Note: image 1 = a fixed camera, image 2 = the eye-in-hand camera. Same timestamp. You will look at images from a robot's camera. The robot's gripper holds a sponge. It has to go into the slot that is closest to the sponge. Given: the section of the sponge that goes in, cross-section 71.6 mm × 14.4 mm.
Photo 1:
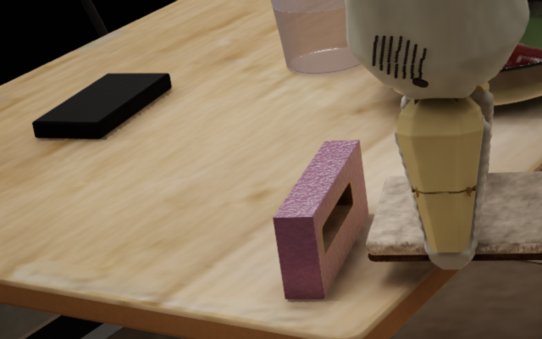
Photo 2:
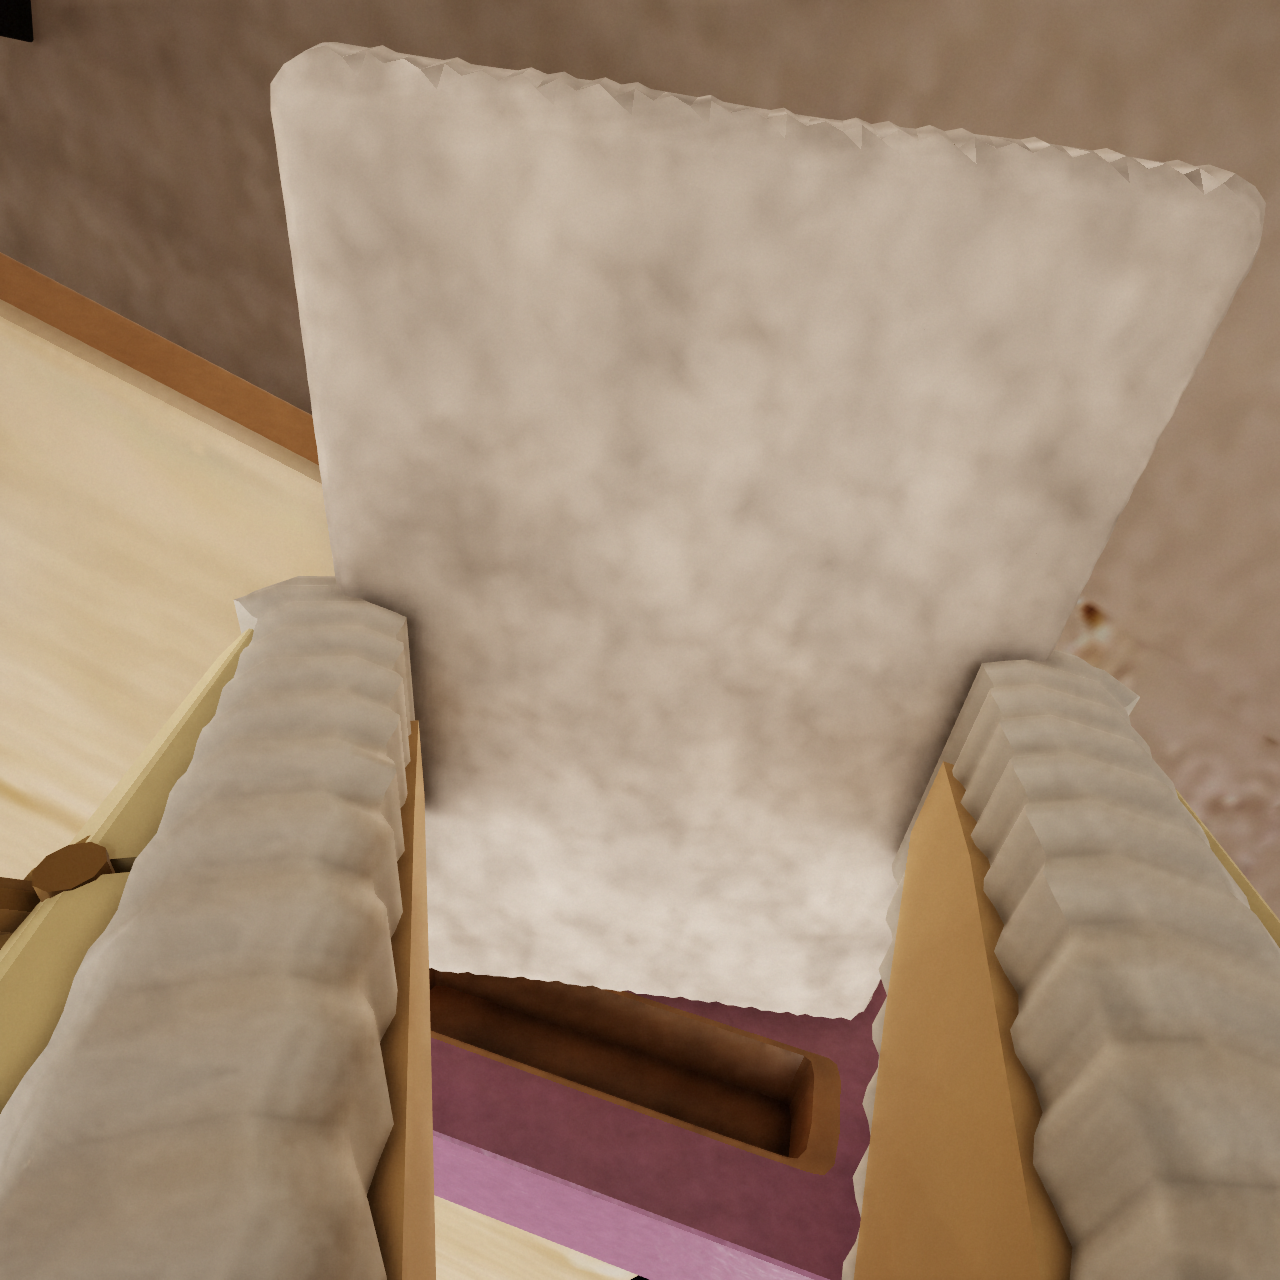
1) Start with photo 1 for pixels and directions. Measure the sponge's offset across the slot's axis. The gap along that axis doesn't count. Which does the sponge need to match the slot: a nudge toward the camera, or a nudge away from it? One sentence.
It needs a nudge away from the camera.
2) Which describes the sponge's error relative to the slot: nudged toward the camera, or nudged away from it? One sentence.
It's nudged toward the camera.
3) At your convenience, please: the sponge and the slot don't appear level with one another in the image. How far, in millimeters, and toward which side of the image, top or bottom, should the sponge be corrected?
Toward the top, 1.5 mm
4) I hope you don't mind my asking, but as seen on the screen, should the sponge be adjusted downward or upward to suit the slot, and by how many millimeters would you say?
Upward, 1.5 mm
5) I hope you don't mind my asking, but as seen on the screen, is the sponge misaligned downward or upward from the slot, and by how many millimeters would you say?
Downward, 1.5 mm
